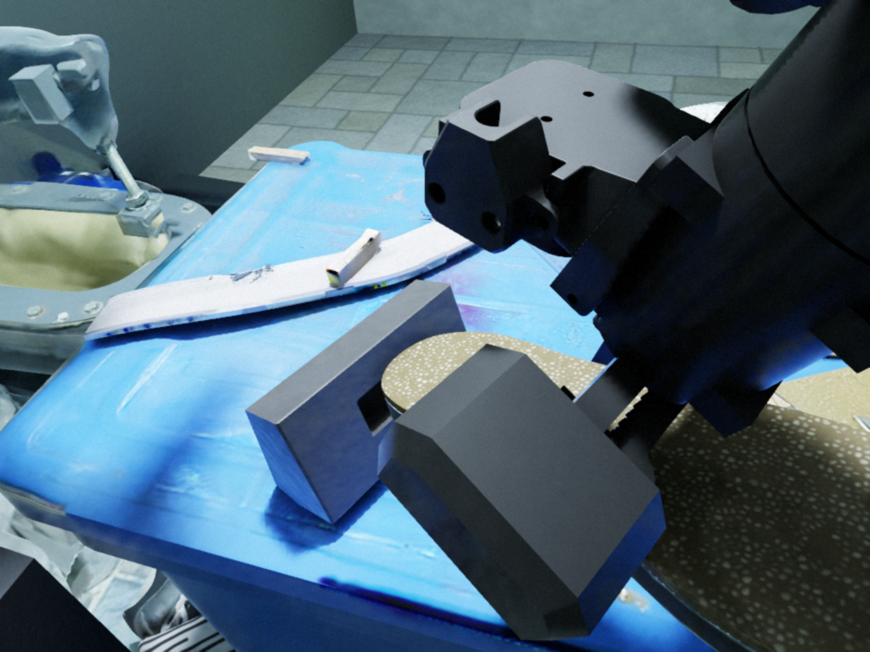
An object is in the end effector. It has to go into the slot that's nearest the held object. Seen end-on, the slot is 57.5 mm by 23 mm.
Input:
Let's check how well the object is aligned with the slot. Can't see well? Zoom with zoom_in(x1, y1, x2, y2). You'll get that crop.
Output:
zoom_in(310, 130, 810, 630)
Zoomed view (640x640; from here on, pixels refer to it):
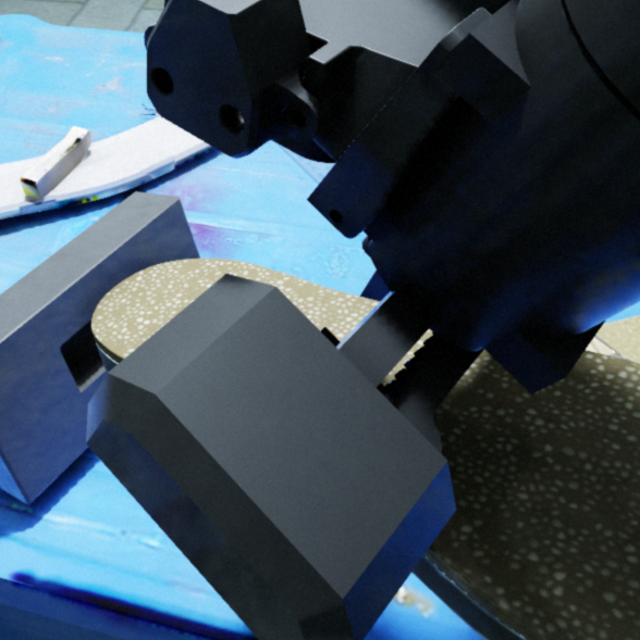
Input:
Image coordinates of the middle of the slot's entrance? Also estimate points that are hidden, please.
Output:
[120, 325]
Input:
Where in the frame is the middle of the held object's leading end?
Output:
[123, 299]
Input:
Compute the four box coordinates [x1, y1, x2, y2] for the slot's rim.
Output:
[58, 262, 175, 393]
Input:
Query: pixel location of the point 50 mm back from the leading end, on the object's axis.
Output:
[215, 342]
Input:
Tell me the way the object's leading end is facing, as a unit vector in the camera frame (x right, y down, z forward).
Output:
[-0.68, -0.26, 0.69]
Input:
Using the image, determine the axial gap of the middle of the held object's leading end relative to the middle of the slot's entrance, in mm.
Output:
1 mm
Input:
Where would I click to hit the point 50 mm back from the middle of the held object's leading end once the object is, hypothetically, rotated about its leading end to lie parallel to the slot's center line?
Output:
[218, 324]
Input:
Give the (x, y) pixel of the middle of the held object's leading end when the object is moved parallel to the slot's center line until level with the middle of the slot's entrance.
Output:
[121, 299]
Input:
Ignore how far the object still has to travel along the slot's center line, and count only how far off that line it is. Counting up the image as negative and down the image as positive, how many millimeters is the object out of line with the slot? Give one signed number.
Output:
-10 mm
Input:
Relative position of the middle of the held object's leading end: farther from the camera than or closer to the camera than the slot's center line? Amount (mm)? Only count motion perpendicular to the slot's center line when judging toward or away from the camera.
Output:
closer, 3 mm
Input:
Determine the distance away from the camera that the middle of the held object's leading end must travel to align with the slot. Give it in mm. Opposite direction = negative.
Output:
3
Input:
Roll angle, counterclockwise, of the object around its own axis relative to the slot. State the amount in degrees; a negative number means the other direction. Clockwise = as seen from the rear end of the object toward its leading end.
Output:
-1
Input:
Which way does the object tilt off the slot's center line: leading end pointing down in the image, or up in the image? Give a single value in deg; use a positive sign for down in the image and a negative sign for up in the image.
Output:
-7
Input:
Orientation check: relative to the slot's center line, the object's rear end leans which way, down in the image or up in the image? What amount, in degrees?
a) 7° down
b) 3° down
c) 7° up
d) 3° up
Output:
a
